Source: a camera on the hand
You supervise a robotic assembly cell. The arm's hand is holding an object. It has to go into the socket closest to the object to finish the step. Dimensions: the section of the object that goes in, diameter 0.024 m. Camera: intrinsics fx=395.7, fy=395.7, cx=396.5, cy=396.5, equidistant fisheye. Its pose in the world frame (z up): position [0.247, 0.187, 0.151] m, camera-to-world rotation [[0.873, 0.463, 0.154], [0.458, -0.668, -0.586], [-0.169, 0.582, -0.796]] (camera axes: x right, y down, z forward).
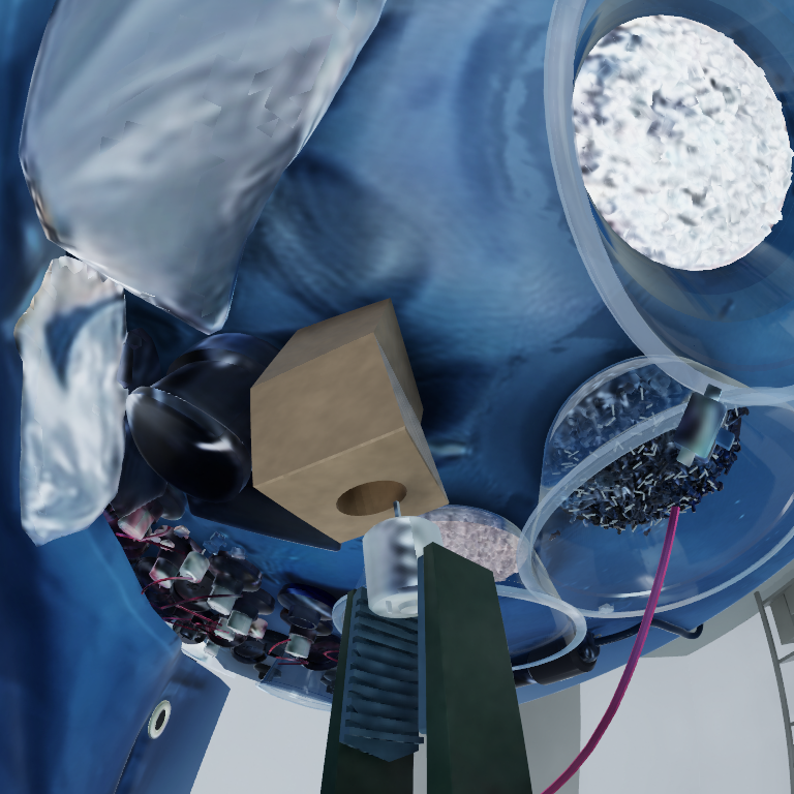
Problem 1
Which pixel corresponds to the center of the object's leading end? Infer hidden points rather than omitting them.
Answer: [395, 502]

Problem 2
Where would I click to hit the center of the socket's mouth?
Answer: [371, 499]

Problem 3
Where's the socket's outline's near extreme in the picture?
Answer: [366, 482]

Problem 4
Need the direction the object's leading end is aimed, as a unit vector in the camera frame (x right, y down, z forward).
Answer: [-0.13, -0.63, 0.77]

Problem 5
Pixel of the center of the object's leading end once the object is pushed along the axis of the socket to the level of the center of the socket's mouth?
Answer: [390, 485]

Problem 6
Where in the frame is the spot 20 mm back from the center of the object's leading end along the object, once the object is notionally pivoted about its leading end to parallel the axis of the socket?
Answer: [412, 558]

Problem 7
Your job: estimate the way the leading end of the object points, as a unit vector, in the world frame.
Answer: [-0.28, -0.08, -0.95]

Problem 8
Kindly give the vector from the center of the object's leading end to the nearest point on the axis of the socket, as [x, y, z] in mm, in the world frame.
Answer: [-2.2, -10.0, 1.2]

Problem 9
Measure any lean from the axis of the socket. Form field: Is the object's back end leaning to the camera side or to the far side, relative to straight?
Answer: The back end leans 10° to the camera side.

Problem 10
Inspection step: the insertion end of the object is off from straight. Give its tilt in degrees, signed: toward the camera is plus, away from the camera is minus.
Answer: -10°

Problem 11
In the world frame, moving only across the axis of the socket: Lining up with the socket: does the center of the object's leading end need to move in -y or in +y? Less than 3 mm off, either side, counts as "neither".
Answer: -y

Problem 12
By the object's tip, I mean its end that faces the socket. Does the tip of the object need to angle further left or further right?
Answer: Further left

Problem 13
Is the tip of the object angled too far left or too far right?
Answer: Too far right

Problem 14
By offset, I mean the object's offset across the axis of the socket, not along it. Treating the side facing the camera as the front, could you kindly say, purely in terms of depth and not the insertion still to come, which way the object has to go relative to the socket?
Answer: Toward the back

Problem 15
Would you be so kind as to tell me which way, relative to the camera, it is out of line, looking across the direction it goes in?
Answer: Toward the camera

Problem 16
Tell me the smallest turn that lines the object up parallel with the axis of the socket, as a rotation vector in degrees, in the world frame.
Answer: [4, 11, -2]
